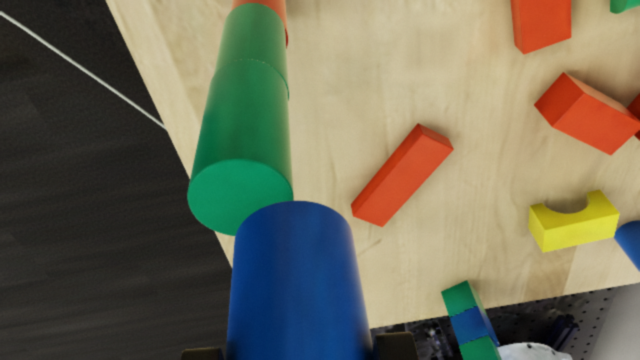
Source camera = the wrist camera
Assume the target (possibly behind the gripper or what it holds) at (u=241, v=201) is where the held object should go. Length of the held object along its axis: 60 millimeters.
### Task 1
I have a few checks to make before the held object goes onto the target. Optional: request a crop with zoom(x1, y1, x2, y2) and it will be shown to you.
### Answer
zoom(120, 30, 450, 360)
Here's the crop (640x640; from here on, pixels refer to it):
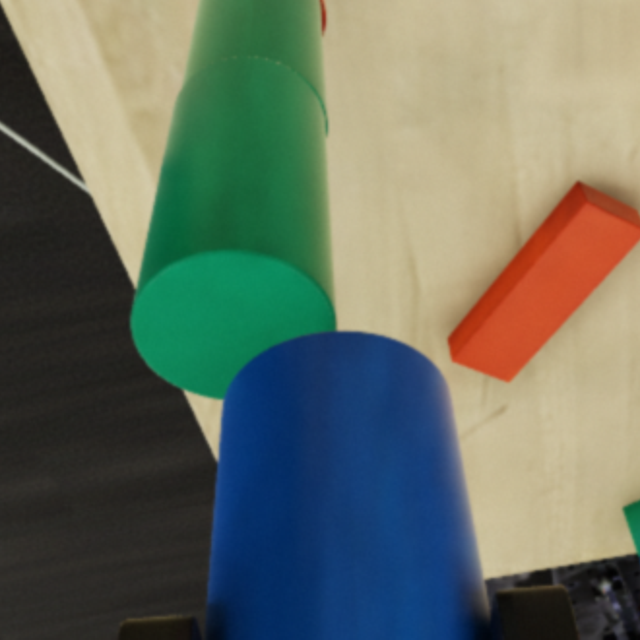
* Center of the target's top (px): (235, 332)
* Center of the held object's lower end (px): (338, 411)
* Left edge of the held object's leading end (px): (222, 412)
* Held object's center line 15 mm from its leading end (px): (342, 508)
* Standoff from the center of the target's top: 18.0 mm
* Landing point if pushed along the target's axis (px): (332, 318)
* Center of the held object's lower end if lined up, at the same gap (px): (229, 427)

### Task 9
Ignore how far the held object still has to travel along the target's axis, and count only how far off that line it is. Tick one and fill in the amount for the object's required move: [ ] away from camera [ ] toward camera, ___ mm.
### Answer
Away from camera, 2.8 mm

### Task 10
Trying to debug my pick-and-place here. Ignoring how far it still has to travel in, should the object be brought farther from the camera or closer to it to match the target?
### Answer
Farther

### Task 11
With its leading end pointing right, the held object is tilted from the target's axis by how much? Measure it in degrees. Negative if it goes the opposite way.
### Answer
0

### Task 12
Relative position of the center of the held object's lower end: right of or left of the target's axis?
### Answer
Right

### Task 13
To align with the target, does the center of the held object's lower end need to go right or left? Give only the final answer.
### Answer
Left

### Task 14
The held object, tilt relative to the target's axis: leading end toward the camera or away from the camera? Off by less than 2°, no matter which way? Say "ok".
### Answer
ok
